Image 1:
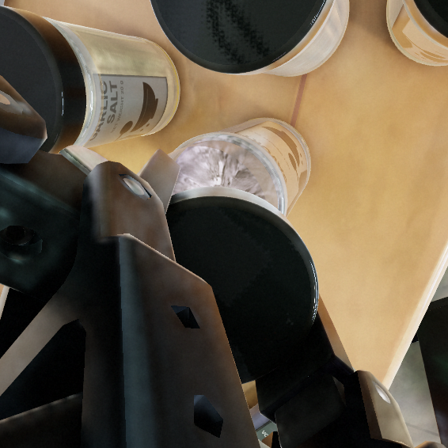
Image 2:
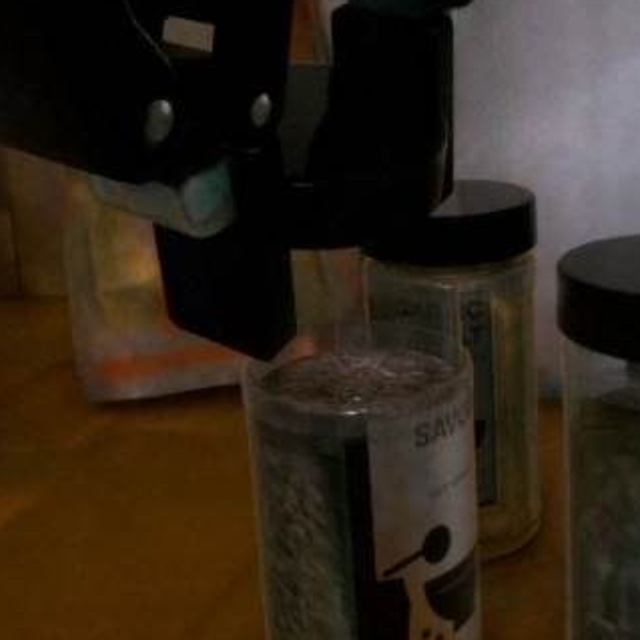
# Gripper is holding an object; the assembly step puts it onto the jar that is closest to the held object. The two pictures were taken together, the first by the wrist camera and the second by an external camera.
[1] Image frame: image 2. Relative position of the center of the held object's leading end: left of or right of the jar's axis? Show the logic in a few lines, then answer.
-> Leading end at [308, 178], jar at [356, 358]
Gap along the axis ≈ 37.7 mm
Pushed straight on, it lands at [323, 386]
Its miss has a component of 34.1 px left
Scale that way ≈ 5.45 px/mm
Offset = 34.1 / 5.45 = 6.3 mm
=> left
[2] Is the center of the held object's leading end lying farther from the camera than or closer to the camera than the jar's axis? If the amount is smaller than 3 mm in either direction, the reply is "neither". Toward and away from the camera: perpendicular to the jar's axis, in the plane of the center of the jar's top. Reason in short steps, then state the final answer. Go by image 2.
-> Image 2: leading end at [308, 178], jar at [356, 358]
Image 1: leading end at [213, 280], jar at [216, 204]
Let g be the gap along the axis, d the offset away from image 2's camera, and s the offset to the right in image 2
s ≈ -6.3 mm
In image 2 it looks 30.6 mm out along the axis: 0.93 g + 0.36 d + 0.01 s = 30.6
In image 1 it looks 13.7 mm across the axis (down is positive): -0.74 d - 0.67 s = 13.7
Solving: g = 37.9 mm, d = -12.8 mm
=> closer
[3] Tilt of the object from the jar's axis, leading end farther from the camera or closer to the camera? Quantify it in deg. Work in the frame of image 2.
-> 18° farther
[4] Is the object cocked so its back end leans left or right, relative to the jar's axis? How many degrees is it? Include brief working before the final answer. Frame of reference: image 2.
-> Leading end at [308, 178]
10 mm back along its center line: [310, 125]
If it were straight, that would be at [304, 120]
The difference has a component of 5.9 px right
At about 6.03 px/mm, that's 5.9 / 6.03 = 1.0 mm
Its back end leans asin(1.0 / 10) = 6° that way, so its leading end points left
=> 6° right
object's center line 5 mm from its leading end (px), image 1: [213, 288]
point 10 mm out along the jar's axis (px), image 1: [205, 213]
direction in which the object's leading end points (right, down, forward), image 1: [-0.01, -0.35, 0.94]
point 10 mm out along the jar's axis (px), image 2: [352, 307]
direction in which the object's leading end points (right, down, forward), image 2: [-0.05, 0.85, 0.52]
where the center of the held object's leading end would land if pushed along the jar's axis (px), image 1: [251, 231]
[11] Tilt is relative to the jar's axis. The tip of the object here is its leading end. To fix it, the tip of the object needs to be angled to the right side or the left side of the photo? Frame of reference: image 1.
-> It needs to be angled to the right side.
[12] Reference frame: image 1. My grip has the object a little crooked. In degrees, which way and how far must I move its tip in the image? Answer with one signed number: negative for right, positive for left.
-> -19°
